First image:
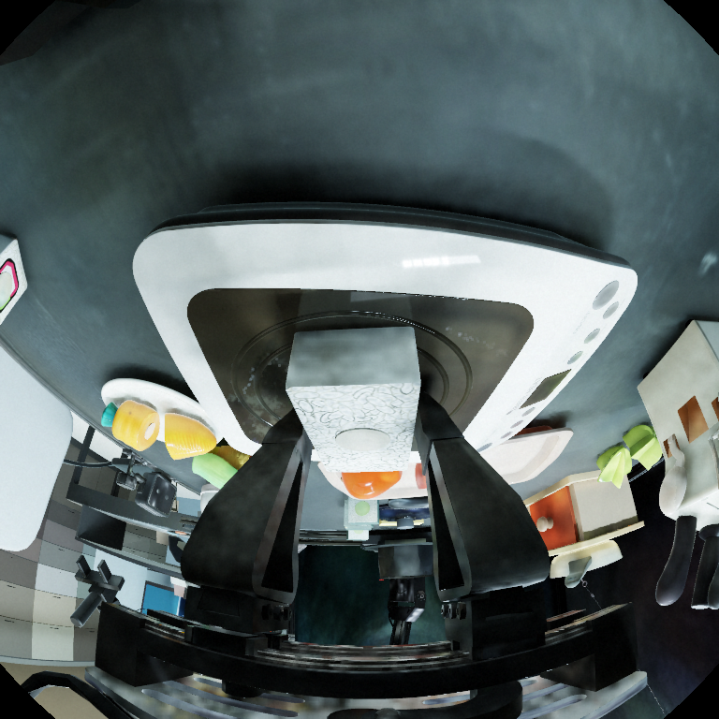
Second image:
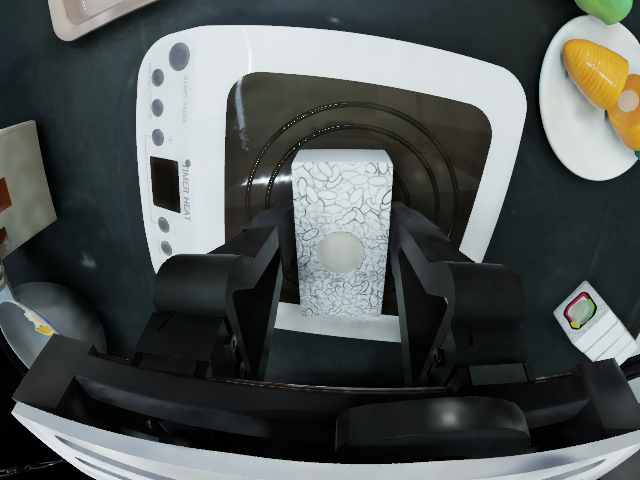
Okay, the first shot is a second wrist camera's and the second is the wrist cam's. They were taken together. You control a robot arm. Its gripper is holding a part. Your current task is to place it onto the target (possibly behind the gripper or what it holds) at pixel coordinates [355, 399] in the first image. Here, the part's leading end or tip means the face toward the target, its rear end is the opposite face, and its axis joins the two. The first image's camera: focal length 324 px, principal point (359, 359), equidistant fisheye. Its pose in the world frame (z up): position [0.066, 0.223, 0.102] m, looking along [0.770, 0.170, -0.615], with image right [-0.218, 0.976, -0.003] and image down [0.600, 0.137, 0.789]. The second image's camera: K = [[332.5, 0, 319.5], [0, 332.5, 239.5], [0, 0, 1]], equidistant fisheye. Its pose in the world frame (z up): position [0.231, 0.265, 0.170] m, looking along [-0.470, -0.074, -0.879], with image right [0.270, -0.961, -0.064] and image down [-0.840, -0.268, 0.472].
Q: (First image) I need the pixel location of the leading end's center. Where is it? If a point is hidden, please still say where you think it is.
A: (361, 391)
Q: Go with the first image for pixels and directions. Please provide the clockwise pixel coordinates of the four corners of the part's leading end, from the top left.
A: (293, 331), (414, 325), (405, 429), (329, 432)
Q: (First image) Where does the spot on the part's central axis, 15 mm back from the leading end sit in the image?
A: (361, 426)
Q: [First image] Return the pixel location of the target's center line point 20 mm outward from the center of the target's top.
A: (355, 445)
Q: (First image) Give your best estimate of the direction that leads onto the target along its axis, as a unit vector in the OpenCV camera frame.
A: [0.00, -0.79, 0.61]
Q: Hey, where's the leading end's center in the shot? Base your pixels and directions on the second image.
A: (342, 226)
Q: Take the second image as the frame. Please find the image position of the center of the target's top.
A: (348, 212)
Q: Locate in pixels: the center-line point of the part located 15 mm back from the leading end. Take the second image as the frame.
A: (342, 242)
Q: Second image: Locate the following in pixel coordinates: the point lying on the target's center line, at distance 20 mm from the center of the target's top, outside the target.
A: (349, 233)
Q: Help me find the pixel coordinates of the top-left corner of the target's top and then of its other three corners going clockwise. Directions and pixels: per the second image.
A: (197, 24), (536, 78), (446, 346), (204, 317)
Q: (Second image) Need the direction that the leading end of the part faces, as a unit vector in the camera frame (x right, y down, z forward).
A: [0.06, -0.47, 0.88]
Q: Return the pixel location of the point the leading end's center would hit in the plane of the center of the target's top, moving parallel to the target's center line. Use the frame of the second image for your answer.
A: (342, 226)
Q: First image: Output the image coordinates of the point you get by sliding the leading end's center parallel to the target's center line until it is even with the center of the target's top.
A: (361, 390)
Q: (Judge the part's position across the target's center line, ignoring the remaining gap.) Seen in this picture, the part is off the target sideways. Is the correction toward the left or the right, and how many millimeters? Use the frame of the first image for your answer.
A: Toward the left, 2.3 mm
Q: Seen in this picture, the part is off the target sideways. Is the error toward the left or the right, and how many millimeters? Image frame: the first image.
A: Toward the right, 2.3 mm
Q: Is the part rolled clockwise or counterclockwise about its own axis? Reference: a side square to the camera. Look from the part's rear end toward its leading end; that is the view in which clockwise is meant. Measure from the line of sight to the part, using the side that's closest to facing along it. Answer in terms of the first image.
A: counterclockwise
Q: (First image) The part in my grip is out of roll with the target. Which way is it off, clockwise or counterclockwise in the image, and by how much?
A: Counterclockwise, by 8°.
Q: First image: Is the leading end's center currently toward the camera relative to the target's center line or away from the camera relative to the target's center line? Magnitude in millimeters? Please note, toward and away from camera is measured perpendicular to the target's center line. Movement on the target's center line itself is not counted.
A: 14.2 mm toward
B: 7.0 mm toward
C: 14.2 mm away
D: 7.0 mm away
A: B
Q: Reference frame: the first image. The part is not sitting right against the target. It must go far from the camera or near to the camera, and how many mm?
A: Far from the camera, by 7.0 mm.
